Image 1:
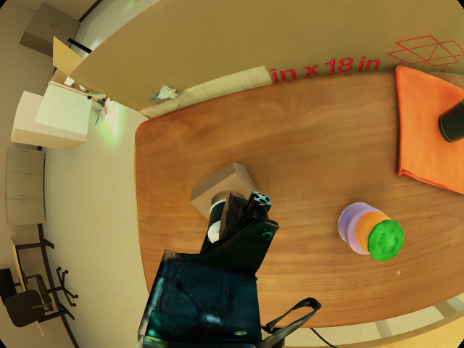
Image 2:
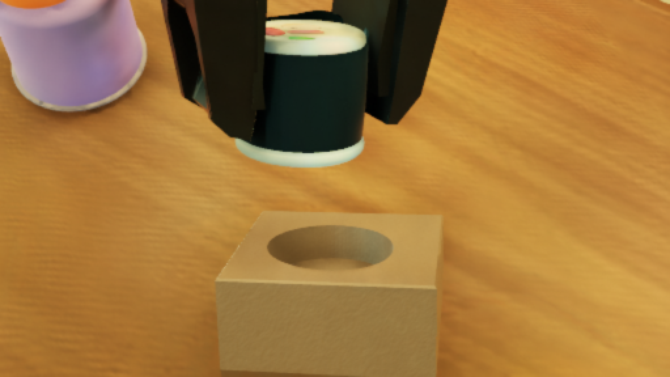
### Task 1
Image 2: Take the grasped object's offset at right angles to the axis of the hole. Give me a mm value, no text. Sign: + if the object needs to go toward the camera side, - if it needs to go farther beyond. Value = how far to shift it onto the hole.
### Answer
-9.3
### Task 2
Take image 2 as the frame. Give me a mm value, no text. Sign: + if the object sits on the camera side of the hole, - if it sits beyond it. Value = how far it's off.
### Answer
9.3
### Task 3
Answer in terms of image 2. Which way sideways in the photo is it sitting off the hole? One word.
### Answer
left
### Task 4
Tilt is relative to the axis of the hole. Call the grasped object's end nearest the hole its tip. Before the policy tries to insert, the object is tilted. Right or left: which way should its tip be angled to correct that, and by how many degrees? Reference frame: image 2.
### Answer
Right, 2 degrees
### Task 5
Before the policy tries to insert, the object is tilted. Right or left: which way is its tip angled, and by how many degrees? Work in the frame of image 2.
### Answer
Left, 2 degrees
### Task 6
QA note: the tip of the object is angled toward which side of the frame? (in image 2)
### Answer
Left
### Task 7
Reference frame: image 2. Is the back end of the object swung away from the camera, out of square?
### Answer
No
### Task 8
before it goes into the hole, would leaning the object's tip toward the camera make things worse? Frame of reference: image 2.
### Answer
no
